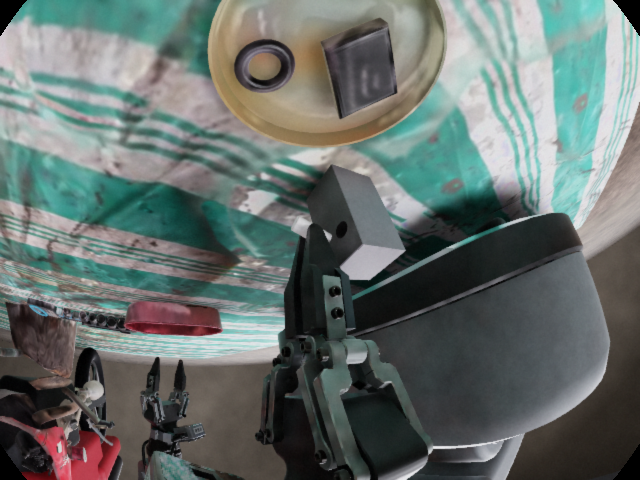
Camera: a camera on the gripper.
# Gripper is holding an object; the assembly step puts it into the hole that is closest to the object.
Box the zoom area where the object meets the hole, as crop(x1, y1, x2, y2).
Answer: crop(280, 200, 380, 300)
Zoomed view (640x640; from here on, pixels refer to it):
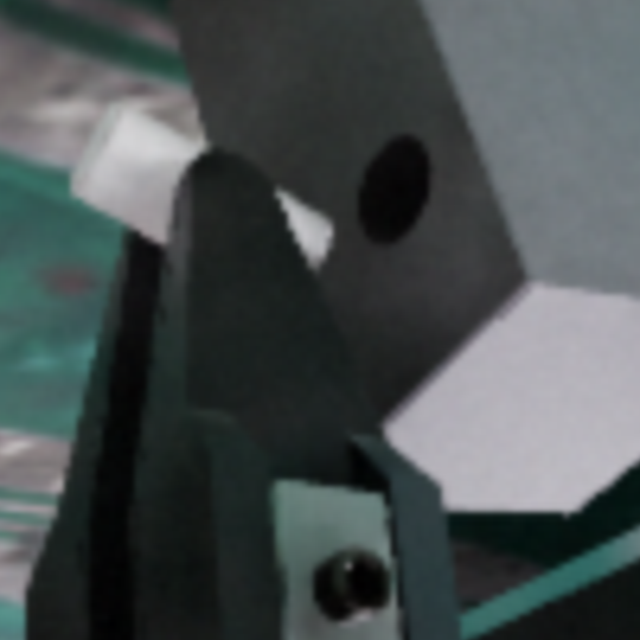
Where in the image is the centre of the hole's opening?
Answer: [393, 190]
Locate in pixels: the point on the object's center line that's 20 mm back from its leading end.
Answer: [110, 163]
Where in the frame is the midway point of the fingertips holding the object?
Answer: [193, 170]
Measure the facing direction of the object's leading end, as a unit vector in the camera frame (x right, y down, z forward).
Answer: [0.86, 0.44, 0.25]
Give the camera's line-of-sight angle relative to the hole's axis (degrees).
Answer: 54.0 degrees
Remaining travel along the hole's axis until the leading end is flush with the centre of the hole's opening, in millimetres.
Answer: 10.3 mm
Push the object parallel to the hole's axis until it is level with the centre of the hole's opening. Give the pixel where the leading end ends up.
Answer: [396, 277]
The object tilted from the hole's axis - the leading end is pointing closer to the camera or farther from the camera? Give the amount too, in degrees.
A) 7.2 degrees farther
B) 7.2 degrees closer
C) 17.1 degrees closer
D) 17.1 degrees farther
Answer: C
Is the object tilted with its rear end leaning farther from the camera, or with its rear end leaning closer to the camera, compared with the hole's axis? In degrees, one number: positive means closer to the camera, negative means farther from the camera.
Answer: -17.1
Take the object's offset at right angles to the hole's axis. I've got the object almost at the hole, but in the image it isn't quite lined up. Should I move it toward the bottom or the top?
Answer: top
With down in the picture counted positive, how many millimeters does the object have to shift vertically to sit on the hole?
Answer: -8.1 mm
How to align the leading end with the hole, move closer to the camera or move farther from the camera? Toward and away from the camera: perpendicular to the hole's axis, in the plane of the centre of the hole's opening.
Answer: farther
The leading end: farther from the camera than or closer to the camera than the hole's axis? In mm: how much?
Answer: closer, 2.6 mm
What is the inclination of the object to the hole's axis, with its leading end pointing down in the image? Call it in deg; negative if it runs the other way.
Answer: 18.2
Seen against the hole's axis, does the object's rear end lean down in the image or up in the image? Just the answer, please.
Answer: up
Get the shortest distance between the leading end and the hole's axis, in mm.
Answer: 8.5 mm
